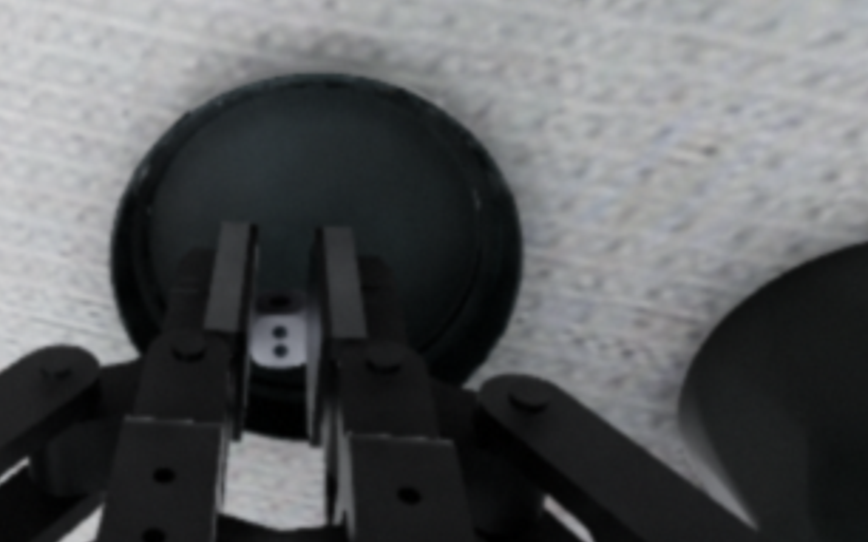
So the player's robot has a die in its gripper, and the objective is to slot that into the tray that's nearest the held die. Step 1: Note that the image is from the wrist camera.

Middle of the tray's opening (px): [307, 278]
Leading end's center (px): [281, 313]
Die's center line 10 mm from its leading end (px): [280, 338]
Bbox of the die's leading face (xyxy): [251, 287, 310, 338]
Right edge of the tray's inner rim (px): [515, 283]
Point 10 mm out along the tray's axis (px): [307, 301]
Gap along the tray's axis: 4 mm
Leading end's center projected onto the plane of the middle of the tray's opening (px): [281, 305]
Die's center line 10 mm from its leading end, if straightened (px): [279, 338]

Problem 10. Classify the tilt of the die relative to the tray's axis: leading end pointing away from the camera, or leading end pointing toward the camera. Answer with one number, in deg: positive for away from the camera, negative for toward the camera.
0

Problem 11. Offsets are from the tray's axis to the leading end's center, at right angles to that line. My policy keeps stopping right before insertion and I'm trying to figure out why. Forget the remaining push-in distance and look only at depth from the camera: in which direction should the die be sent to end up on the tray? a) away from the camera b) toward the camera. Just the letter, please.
b

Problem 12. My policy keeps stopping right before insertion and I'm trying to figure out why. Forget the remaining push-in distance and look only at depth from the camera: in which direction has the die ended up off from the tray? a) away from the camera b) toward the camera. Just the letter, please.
a

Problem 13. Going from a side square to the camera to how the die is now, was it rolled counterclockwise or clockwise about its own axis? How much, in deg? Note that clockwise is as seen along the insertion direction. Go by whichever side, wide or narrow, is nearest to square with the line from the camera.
Counterclockwise, 4 degrees
